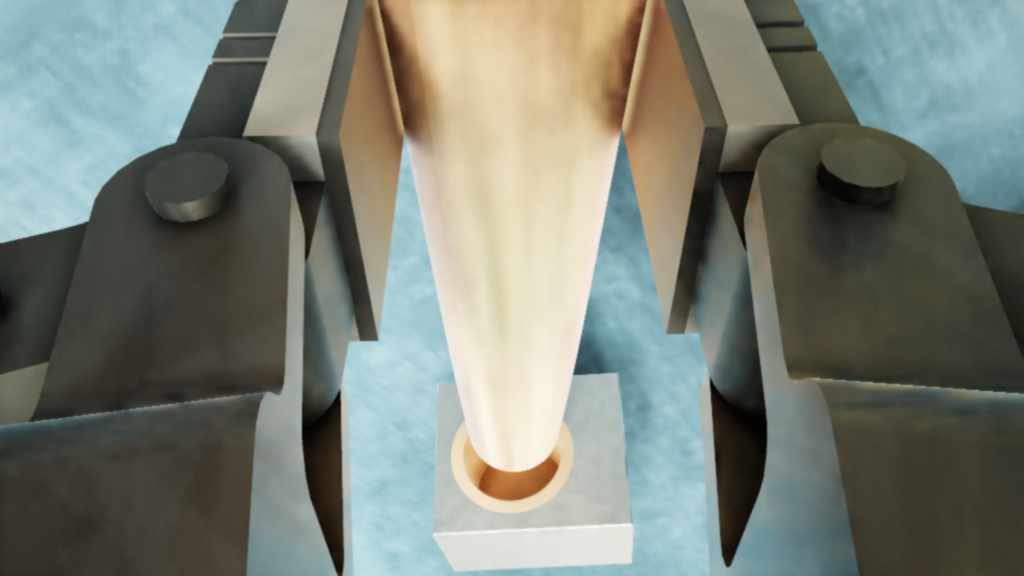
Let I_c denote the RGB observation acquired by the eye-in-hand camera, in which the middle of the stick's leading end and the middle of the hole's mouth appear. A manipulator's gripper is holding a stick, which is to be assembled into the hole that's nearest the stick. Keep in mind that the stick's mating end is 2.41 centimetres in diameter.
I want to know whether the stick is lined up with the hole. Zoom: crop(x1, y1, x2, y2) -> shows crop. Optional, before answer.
crop(320, 120, 770, 570)
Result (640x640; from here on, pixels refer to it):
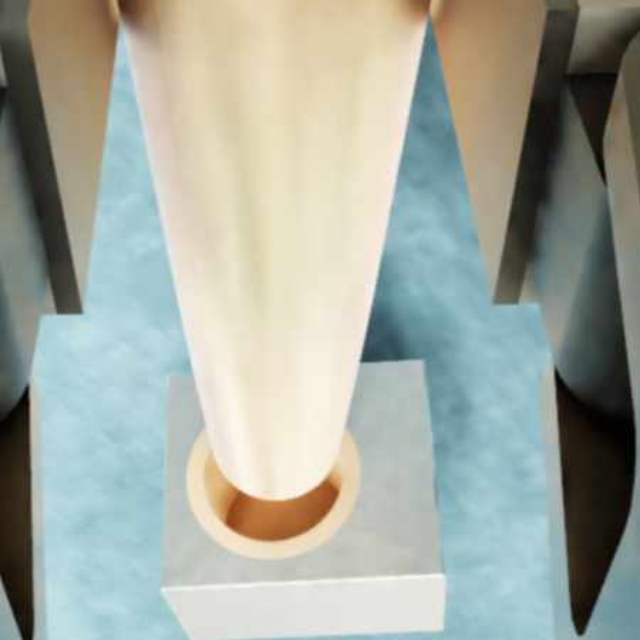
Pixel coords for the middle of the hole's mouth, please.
(272, 473)
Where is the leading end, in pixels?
(275, 437)
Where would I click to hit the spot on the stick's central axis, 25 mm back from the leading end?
(275, 396)
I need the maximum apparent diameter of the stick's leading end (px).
129
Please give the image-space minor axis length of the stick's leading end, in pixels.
125
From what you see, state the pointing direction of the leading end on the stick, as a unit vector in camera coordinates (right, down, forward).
[0.00, 0.41, 0.91]
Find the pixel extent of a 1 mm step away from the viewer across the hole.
4.9
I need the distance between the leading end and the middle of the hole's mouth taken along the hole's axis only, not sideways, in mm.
15.5
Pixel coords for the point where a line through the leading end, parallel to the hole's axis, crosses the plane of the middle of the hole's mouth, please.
(284, 470)
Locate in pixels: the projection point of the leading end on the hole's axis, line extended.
(263, 440)
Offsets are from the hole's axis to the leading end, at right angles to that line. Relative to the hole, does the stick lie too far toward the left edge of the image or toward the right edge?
It lies too far toward the right edge.
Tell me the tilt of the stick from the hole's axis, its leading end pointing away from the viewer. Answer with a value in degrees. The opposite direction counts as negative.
9.6
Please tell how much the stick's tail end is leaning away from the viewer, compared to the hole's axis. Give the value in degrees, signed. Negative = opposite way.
-9.6
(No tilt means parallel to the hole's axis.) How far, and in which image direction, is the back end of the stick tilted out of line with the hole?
3.6° to the right
